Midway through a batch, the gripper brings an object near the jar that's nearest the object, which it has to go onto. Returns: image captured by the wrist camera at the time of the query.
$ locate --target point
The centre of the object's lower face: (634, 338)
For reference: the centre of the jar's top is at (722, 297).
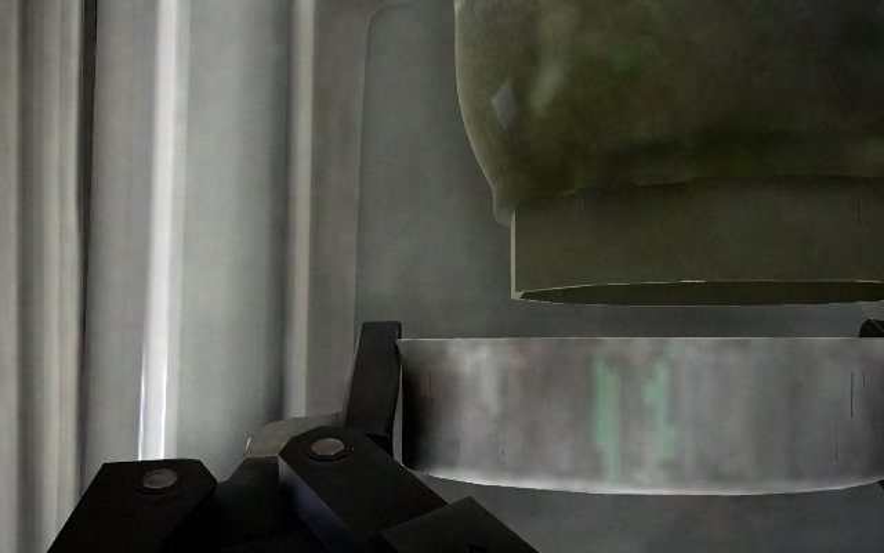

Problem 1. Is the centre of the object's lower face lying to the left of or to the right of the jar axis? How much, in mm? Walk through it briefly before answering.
Leading end at (634, 338), jar at (722, 297)
Gap along the axis ≈ 6.4 mm
Pushed straight on, it lands at (634, 296)
Its miss has a component of 88.4 px to the left
Scale that way ≈ 6.53 px/mm
Offset = 88.4 / 6.53 = 13.5 mm
Answer: left, 13.5 mm
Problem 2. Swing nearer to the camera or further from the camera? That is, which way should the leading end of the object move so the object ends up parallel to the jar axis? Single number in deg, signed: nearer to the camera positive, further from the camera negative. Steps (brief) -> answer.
If it were straight, the object would be seen about 90° from end-on
It's seen about 90° from end-on
Its tail end leans 90 - 90 = 0°
Answer: 0
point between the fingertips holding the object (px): (618, 351)
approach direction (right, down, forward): [0.00, -1.00, 0.07]
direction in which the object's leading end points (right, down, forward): [0.00, -1.00, 0.07]
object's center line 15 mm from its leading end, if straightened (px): (635, 435)
